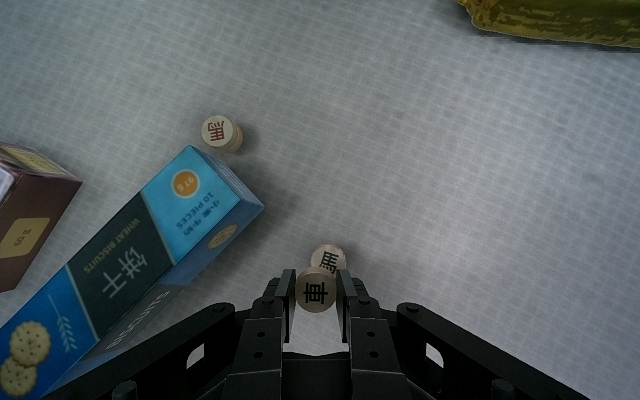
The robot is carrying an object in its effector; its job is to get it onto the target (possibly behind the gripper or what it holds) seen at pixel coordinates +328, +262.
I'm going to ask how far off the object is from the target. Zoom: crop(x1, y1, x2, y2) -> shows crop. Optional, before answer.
crop(250, 210, 360, 320)
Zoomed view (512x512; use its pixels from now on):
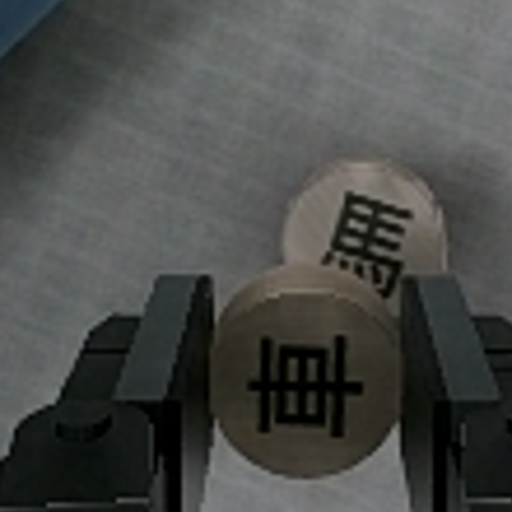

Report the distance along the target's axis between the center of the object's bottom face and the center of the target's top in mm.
Unclear when looking along the axis: probably 17 to 36 mm. A side view would help.

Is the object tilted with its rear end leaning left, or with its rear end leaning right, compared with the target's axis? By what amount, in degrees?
Right, 4 deg

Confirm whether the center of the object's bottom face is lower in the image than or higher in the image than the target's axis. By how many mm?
Lower, 9 mm

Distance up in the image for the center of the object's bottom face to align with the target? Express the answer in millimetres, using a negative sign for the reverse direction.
+9
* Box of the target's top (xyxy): [281, 163, 445, 328]

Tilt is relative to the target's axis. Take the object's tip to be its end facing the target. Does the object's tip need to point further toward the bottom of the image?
Yes

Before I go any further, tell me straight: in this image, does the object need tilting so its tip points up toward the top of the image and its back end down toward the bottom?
No
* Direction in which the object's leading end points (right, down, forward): [-0.01, -0.09, 1.00]

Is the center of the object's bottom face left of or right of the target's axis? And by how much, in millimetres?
Left, 7 mm

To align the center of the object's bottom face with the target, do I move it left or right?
Right
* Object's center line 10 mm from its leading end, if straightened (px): (301, 372)
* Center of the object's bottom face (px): (306, 350)
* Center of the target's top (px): (363, 246)
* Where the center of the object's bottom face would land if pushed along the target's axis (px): (317, 310)
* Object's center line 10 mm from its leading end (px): (306, 384)
